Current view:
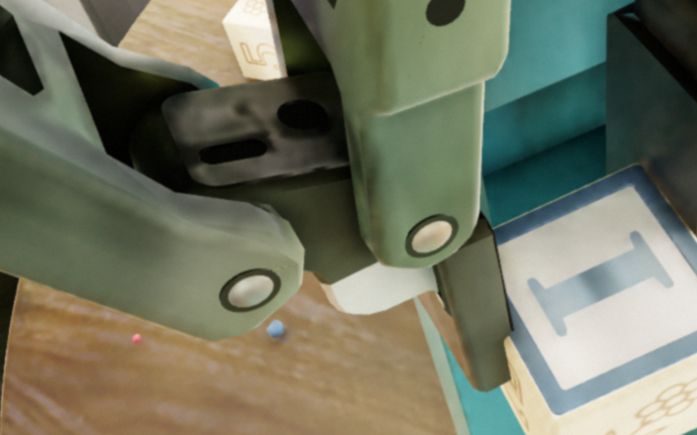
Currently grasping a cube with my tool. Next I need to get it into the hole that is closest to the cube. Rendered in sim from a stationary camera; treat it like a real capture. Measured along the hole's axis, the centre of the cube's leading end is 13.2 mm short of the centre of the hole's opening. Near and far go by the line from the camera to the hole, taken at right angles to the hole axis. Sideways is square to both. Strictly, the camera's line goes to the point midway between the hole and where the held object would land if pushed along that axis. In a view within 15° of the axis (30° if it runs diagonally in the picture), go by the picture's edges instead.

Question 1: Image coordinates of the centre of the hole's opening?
(574, 153)
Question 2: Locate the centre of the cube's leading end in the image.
(548, 252)
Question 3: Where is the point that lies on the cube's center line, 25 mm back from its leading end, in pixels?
(629, 394)
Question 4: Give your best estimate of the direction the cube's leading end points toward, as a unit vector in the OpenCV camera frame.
[-0.36, -0.79, 0.49]
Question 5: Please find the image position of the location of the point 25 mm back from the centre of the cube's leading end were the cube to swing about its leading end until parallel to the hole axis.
(625, 382)
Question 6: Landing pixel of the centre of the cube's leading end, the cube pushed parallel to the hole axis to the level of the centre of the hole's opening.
(514, 195)
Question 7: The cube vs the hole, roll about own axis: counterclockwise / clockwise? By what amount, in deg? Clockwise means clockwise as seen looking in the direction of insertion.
Counterclockwise, 1°
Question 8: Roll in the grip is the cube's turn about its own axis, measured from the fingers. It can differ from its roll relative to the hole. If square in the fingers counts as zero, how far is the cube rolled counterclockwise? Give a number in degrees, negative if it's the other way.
1
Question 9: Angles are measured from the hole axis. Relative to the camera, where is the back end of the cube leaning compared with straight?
Away from the camera
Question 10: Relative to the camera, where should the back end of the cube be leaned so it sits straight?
Toward the camera
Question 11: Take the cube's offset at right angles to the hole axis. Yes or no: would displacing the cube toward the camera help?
Yes
